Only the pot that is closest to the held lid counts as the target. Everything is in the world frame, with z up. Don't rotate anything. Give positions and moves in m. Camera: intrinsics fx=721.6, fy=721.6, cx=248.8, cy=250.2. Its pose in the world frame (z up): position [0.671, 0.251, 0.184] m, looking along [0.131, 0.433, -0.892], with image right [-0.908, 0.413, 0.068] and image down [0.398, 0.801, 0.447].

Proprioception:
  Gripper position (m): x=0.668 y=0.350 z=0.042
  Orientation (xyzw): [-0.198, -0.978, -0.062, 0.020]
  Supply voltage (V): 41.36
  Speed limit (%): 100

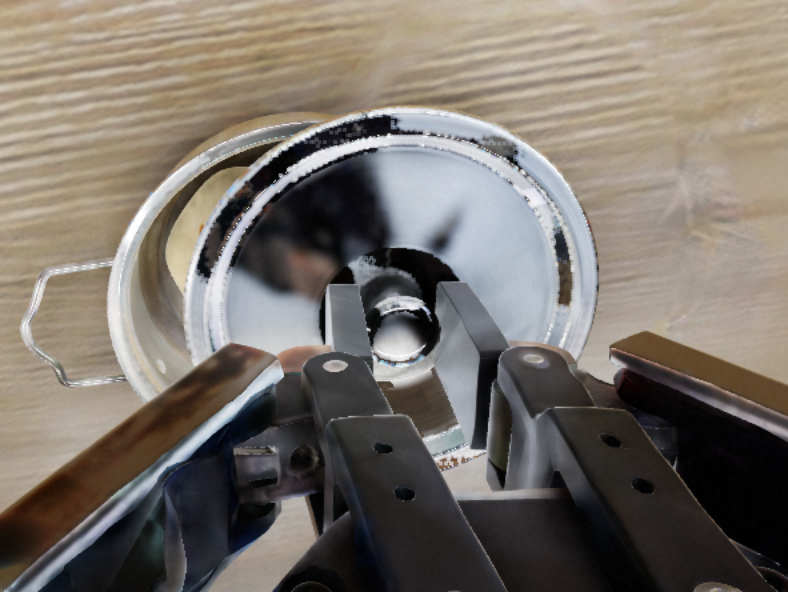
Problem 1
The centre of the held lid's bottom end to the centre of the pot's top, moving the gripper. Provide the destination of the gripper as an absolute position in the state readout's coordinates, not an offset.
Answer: x=0.687 y=0.346 z=0.036
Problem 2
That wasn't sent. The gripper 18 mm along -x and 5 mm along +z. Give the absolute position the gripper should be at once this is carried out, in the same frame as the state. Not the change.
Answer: x=0.650 y=0.350 z=0.047
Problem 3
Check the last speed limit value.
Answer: 100%
